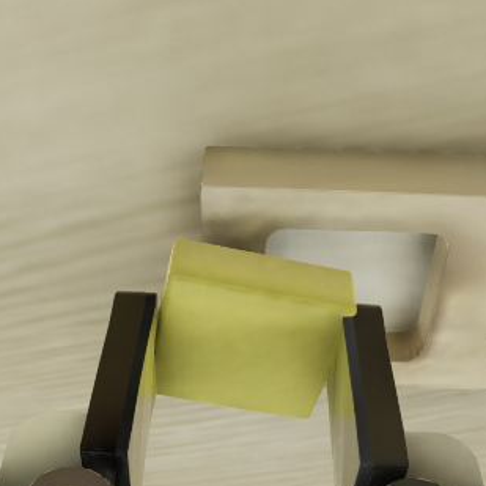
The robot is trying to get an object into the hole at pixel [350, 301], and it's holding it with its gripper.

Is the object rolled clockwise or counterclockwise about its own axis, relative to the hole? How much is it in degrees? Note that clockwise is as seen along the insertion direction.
Clockwise, 12 degrees
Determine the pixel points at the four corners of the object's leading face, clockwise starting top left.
(175, 234), (353, 269), (307, 379), (149, 351)
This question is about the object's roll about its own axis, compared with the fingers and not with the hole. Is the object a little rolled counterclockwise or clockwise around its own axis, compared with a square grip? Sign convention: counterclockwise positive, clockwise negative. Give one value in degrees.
-10
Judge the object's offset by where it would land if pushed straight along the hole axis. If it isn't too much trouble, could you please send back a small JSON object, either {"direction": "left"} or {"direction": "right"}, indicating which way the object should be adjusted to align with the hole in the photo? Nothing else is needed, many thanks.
{"direction": "right"}
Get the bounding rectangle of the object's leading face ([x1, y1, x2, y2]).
[149, 234, 353, 379]
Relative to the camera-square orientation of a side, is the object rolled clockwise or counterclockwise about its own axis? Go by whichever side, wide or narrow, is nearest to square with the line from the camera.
Clockwise
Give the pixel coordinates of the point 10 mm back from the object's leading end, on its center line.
(245, 352)
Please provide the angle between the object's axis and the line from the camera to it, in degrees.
43 degrees
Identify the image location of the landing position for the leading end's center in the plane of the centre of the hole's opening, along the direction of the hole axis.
(247, 270)
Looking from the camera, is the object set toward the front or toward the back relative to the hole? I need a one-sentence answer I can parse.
It is set toward the front.
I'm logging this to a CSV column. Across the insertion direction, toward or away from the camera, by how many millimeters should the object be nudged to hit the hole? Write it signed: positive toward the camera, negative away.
-10
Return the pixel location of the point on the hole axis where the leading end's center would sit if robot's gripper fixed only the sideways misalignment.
(355, 344)
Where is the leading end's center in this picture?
(246, 313)
